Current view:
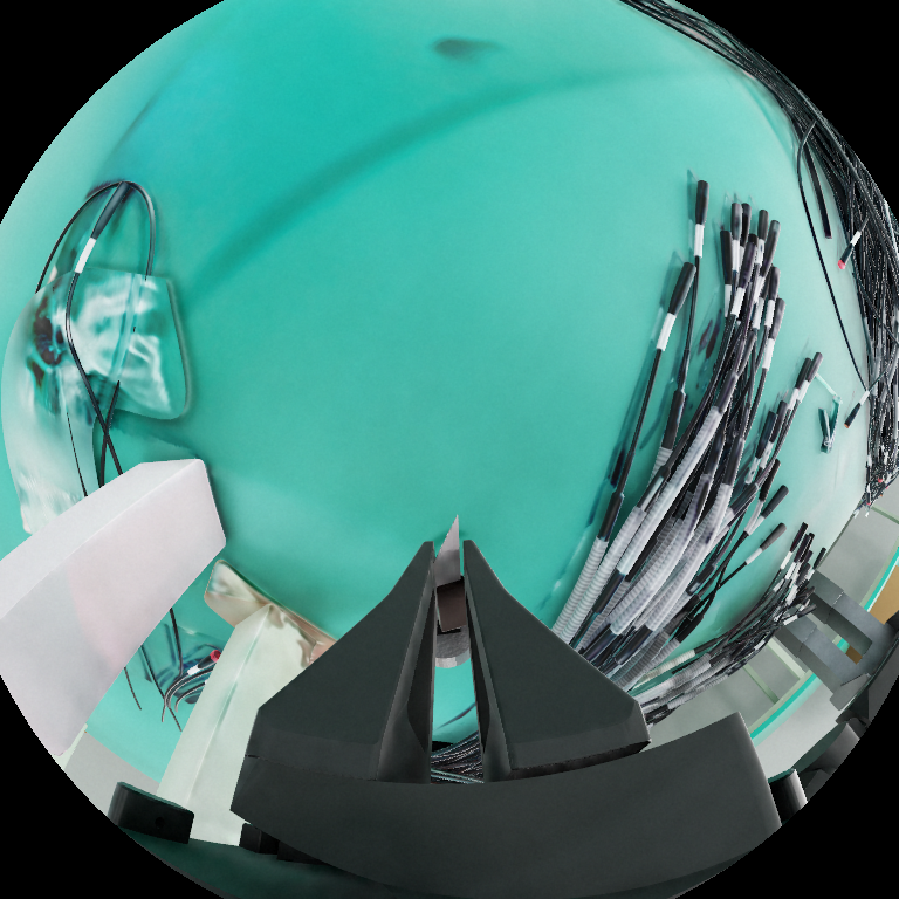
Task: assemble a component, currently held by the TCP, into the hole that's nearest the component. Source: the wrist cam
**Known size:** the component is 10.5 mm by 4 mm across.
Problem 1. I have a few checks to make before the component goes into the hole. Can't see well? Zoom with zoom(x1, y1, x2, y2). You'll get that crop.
zoom(400, 560, 520, 680)
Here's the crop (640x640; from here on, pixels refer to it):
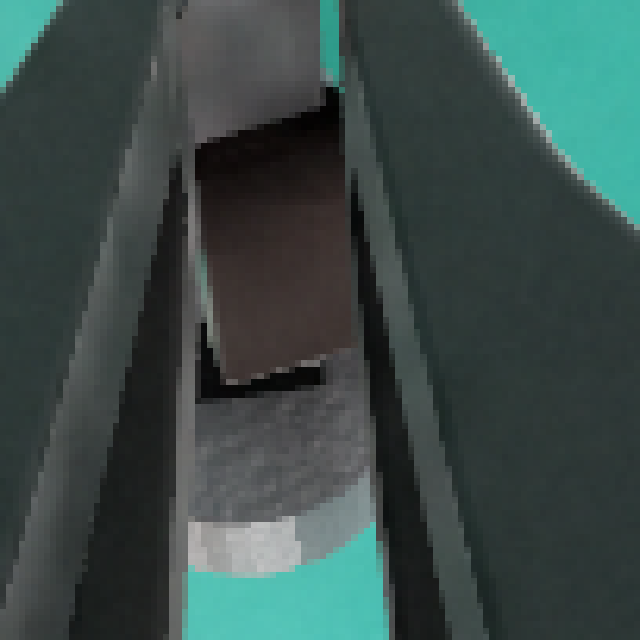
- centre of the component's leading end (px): (285,351)
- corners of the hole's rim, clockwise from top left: (143,327), (318,306), (330,385), (151,407)
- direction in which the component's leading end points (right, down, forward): [0.05, 0.81, 0.58]
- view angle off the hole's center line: 21°
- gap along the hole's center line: 0.9 mm
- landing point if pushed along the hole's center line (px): (286,355)

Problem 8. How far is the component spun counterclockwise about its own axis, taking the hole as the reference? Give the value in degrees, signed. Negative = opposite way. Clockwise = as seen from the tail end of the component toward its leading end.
11

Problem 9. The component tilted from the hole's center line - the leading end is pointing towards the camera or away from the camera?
towards
